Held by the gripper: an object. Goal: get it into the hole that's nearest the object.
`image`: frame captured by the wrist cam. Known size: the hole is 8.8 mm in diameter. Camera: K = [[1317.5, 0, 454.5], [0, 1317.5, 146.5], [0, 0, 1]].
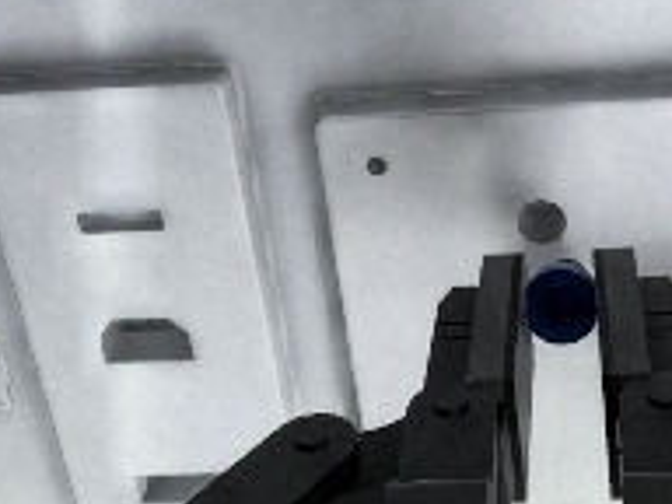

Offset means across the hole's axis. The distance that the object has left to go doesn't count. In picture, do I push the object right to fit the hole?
No
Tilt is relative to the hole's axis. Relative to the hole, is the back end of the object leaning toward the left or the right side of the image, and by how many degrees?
Toward the left side, 2 degrees
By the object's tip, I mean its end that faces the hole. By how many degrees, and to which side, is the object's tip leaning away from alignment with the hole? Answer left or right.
2 degrees, right
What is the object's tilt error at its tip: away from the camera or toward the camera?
The tip is off by 23° away from the camera.
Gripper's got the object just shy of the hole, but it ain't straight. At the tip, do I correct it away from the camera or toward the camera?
Toward
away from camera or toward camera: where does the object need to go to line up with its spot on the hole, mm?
toward camera, 8.5 mm
